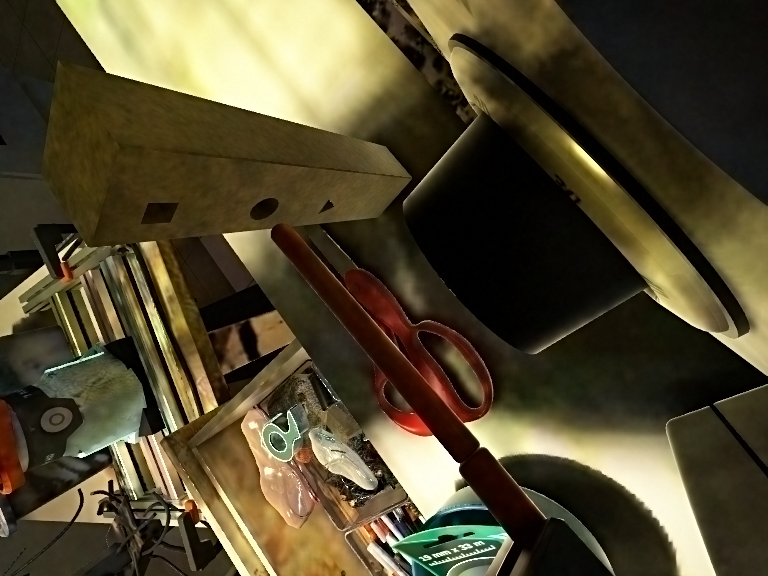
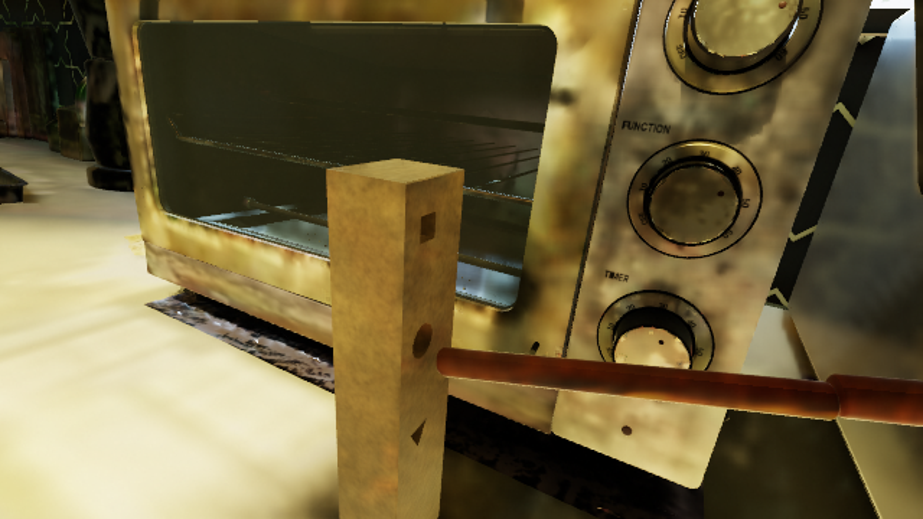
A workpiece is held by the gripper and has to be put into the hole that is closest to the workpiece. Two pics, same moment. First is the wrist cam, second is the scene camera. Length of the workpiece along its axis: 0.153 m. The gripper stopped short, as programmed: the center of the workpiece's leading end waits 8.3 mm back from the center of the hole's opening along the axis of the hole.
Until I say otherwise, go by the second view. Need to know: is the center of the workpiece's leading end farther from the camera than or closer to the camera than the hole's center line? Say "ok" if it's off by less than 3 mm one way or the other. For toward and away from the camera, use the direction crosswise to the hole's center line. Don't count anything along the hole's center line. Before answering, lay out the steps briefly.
The second view: leading end at (439,360), hole at (422,340)
The first view: leading end at (279,230), hole at (264,209)
Let g be the gap along the axis, d the offset away from the second view's camera, and s the offset downward in the second view
s ≈ 4.1 mm
In the second view it looks 7.2 mm out along the axis: 0.9 g + 0.43 d - 0.01 s = 7.2
In the first view it looks -0.5 mm across the axis (right is positive): 1.0 d + 0.04 s = -0.5
Solving: g = 8.4 mm, d = -0.7 mm
Answer: ok

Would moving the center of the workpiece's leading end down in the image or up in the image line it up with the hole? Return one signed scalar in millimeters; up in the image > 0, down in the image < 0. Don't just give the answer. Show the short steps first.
Leading end at (439,360), hole at (422,340)
Gap along the axis ≈ 8.3 mm
Pushed straight in, it lands at (417,352)
Its miss has a component of 12.9 px down in the image
Scale that way ≈ 3.13 px/mm
Offset = 12.9 / 3.13 = 4.1 mm
Answer: 4.1

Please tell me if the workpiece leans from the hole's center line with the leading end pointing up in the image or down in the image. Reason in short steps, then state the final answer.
Leading end at (439,360)
50 mm back along its center line: (605,376)
If it were straight, that would be at (599,419)
The difference has a component of 43.1 px up in the image
At about 3.7 px/mm, that's 43.1 / 3.7 = 11.6 mm
Its rear end leans asin(11.6 / 50) = 13° that way, so its leading end points down in the image
Answer: Down

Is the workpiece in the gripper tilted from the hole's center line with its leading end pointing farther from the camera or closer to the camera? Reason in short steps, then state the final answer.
If it were straight, the workpiece would be seen about 67° from end-on
It's seen about 70° from end-on
Its rear end leans 70 - 67 = 3° farther from the camera, so its leading end points closer to the camera
Answer: Closer

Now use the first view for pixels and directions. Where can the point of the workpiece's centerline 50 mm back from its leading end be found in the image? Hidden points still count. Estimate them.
(356,322)

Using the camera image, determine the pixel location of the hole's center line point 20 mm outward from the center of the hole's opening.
(294,248)

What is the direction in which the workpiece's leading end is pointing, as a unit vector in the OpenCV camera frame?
[-0.63, -0.69, 0.36]

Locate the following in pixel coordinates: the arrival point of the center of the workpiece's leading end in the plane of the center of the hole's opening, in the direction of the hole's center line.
(266,214)

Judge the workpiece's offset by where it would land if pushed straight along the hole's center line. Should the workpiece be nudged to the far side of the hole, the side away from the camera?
No

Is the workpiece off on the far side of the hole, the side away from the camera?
Yes

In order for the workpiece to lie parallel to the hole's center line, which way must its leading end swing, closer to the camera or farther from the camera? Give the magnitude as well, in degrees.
Closer, 14°

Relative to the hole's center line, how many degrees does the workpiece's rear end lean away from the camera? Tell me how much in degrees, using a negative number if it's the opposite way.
-14
